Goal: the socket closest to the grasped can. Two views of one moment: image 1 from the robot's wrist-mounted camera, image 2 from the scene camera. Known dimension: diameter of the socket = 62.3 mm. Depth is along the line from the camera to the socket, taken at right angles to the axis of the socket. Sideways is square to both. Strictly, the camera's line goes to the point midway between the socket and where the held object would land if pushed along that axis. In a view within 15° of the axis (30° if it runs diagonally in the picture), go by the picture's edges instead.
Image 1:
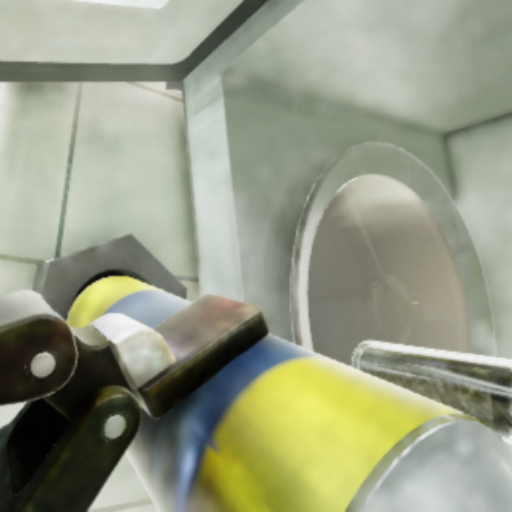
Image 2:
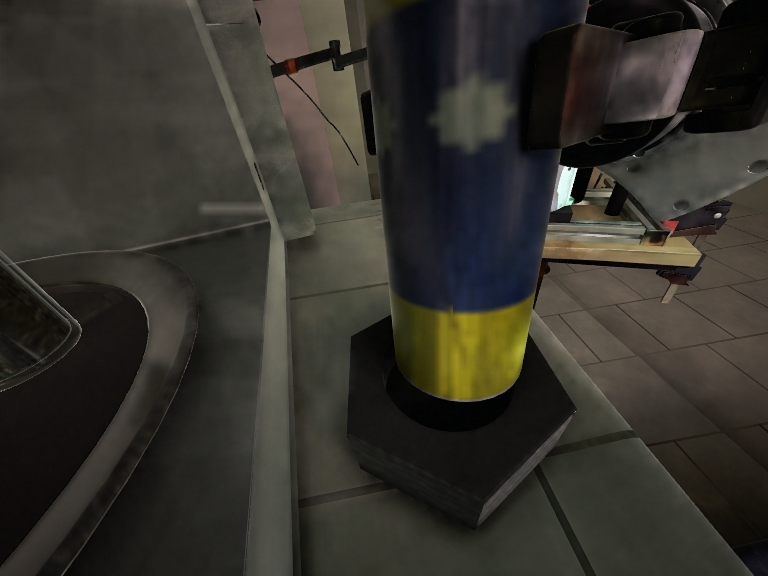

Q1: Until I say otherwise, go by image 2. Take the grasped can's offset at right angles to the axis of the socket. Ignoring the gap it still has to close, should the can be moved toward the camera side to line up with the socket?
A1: Yes
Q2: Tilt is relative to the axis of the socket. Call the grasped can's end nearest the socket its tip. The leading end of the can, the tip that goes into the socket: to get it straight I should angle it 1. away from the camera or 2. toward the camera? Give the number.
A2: 1
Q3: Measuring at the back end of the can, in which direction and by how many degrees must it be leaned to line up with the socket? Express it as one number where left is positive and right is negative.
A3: -2°
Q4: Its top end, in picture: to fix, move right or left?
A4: right
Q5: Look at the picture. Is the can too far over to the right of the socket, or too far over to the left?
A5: right
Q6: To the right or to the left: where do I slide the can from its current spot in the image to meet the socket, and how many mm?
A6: To the left, 4 mm
